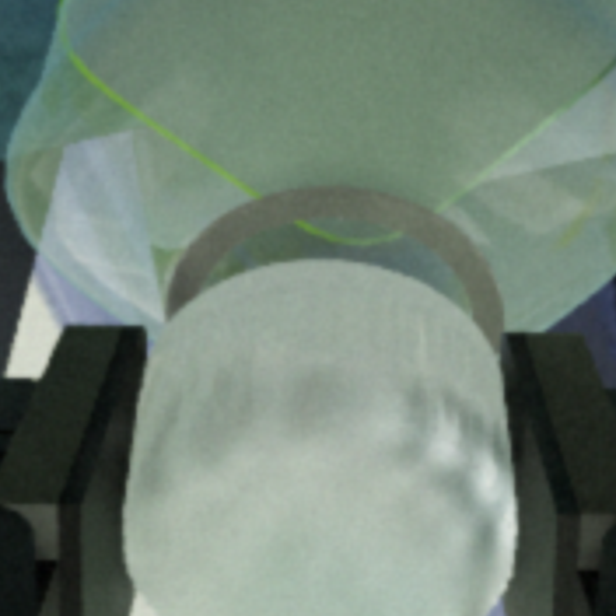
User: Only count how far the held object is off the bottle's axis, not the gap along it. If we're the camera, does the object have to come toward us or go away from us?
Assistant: away from us
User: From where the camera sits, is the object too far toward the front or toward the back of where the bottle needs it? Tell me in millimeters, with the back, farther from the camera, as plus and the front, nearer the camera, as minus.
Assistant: -1.8 mm
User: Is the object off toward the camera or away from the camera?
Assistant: toward the camera
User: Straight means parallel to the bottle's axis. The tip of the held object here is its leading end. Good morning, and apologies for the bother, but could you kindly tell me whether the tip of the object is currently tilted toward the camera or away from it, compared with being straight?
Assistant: Away
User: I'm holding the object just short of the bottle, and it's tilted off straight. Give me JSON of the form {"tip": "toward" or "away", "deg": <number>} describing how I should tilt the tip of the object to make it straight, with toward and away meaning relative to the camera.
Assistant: {"tip": "toward", "deg": 3}
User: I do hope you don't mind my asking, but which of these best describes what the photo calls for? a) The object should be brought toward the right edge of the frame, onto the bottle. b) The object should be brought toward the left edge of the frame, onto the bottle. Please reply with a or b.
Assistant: a
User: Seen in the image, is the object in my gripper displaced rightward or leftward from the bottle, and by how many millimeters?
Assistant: Leftward, 0.7 mm
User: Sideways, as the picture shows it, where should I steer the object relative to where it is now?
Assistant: Further right
